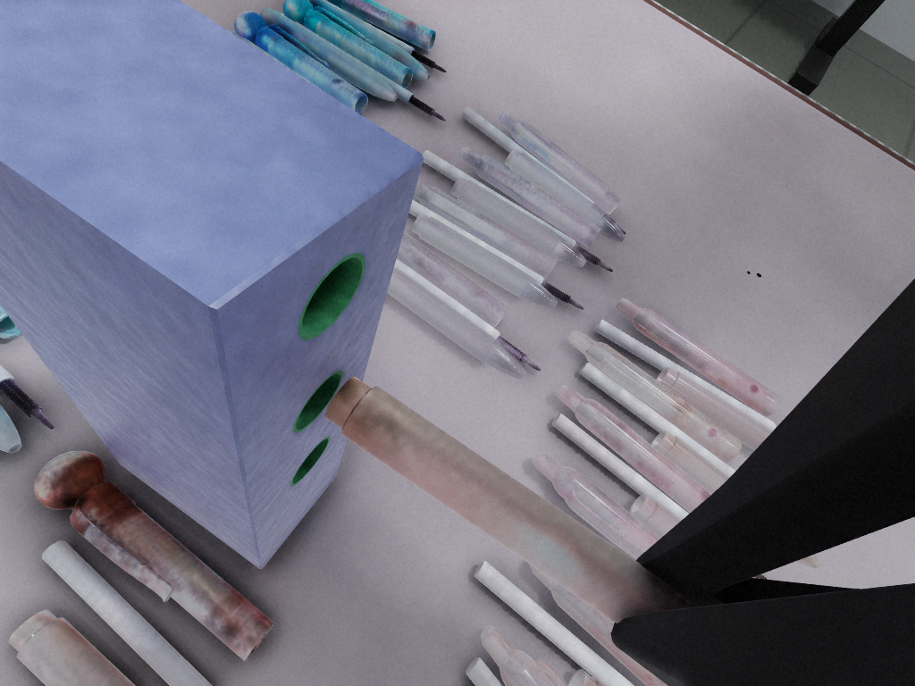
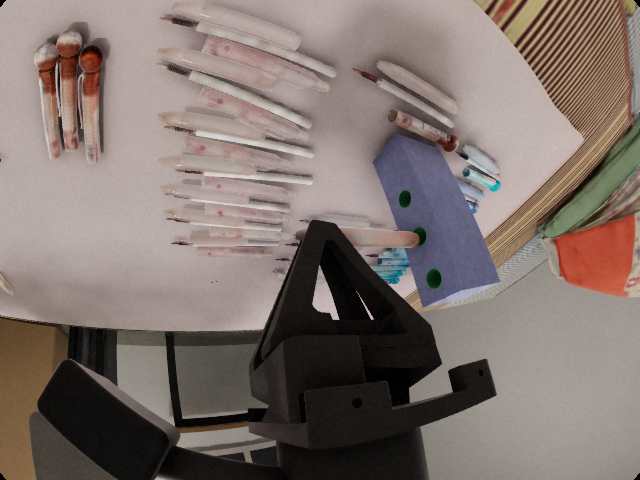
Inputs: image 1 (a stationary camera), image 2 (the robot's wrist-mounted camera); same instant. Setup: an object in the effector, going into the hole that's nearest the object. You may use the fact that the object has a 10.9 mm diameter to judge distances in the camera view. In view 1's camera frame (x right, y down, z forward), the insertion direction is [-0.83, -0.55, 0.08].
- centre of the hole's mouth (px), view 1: x=319, y=401
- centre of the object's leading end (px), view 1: x=340, y=396
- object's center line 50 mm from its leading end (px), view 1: x=565, y=550
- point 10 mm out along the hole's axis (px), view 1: x=362, y=432
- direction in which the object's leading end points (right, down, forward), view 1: [-0.83, -0.55, 0.06]
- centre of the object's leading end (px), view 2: x=414, y=239
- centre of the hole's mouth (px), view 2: x=419, y=236
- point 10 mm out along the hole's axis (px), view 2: x=409, y=236
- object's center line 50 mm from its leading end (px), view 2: x=353, y=237
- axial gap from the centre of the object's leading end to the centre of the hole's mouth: 2.7 mm
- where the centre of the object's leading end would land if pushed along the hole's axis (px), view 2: x=417, y=240
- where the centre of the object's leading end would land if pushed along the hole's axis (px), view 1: x=328, y=388
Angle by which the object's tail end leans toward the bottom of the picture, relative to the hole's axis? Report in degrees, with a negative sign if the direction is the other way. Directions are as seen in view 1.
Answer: -0.7
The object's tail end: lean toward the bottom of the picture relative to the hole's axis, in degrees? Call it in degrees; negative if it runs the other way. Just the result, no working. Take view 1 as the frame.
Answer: -0.7
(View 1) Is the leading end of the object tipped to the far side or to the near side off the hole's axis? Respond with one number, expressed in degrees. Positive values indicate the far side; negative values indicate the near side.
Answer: -1.3
